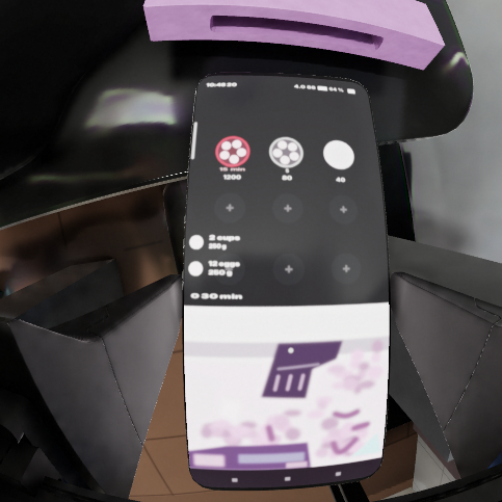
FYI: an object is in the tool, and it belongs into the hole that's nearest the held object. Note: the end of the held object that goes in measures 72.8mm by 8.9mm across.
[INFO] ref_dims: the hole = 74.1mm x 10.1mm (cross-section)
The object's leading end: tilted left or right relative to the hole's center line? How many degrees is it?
Right, 1 degree

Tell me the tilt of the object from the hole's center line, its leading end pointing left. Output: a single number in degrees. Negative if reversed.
-1

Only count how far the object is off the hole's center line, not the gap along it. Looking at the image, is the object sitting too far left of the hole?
Yes

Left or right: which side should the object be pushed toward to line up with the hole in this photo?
right

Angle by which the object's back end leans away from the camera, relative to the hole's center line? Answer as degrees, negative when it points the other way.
0

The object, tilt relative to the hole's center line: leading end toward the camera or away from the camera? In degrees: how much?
0 degrees

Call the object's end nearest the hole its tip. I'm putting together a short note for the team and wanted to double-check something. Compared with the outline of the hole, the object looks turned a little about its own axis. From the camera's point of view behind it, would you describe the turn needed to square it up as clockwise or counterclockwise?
Clockwise

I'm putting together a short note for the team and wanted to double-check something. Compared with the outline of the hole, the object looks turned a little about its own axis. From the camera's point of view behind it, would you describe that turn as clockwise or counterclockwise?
Counterclockwise

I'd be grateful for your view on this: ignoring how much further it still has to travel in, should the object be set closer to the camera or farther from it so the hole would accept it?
closer

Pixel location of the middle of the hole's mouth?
x=300, y=30

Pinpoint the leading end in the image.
x=283, y=77

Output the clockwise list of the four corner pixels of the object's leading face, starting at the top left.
x=207, y=70, x=358, y=78, x=353, y=88, x=209, y=82

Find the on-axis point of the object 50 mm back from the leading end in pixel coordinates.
x=287, y=185

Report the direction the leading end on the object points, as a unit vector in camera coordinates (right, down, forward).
[0.00, -0.98, 0.18]

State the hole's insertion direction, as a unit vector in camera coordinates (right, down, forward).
[-0.01, -0.98, 0.19]

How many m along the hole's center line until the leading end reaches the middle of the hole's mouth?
0.015 m

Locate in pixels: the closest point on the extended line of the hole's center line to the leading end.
x=303, y=55

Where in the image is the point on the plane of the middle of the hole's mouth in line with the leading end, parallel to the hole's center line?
x=282, y=52

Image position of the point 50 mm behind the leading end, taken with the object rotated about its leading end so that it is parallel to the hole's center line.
x=289, y=185

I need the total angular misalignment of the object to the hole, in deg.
1 degree
